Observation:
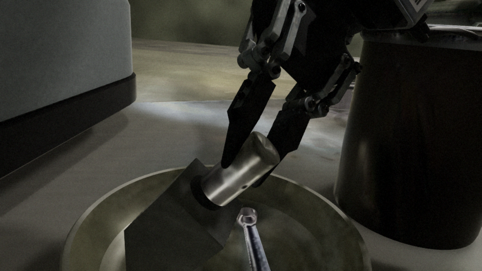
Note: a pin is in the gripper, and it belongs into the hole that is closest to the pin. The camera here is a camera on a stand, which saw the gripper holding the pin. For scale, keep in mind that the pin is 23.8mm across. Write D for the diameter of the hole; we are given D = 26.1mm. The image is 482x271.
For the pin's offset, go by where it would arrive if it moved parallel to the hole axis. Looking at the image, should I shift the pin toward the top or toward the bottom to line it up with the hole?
Shift it toward the top of the image.

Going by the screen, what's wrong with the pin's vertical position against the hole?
It's low

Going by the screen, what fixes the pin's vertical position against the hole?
Bring it higher

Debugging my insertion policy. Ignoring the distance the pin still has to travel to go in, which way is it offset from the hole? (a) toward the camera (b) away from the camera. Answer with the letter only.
b

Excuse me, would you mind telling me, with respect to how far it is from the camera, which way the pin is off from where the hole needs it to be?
Too far from the camera

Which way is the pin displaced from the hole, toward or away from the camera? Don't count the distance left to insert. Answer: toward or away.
away

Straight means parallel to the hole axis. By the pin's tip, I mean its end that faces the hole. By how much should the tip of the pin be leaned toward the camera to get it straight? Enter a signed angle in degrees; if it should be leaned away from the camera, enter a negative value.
-5°

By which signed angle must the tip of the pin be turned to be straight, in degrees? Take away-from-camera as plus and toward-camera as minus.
+5°
